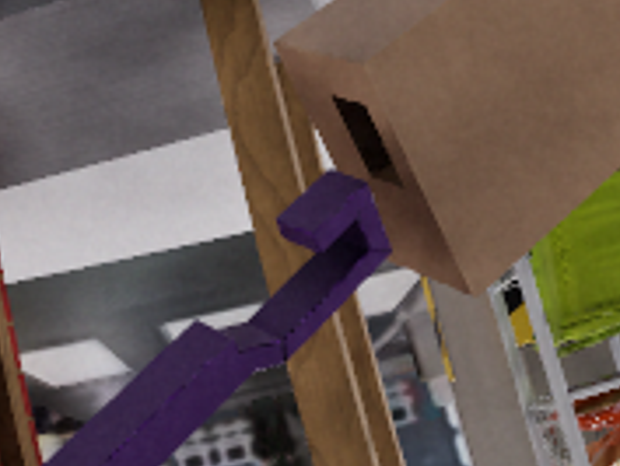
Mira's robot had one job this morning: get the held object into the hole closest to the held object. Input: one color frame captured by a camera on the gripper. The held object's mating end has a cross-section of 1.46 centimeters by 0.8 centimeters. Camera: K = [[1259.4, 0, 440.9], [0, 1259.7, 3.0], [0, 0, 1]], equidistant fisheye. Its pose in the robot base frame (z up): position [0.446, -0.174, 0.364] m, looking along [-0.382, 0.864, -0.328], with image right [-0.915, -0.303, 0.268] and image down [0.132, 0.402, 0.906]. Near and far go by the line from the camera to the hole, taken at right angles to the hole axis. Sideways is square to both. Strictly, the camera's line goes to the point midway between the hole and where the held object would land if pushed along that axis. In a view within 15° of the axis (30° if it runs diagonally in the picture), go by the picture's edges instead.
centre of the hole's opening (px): (368, 142)
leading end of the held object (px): (361, 209)
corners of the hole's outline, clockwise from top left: (330, 95), (364, 104), (405, 188), (371, 177)
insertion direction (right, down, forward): [0.70, -0.52, 0.49]
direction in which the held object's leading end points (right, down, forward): [0.60, -0.55, 0.59]
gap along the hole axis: 8.8 mm
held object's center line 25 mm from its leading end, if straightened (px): (234, 311)
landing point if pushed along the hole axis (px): (404, 175)
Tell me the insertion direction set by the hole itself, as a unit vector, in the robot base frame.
[-0.90, 0.00, -0.44]
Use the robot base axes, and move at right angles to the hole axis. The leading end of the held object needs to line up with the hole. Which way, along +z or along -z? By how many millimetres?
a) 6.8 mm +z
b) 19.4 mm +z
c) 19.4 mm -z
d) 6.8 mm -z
d
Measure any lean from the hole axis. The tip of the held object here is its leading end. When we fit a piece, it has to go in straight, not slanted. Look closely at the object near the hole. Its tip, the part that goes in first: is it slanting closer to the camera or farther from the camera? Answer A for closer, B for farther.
B
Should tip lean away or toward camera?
toward
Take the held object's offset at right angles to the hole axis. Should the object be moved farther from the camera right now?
Yes
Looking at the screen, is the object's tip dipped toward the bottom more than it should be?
No
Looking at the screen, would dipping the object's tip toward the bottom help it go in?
Yes
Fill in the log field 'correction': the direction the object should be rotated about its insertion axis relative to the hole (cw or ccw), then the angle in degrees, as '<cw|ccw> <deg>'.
ccw 11.5
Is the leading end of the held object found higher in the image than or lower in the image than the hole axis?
lower
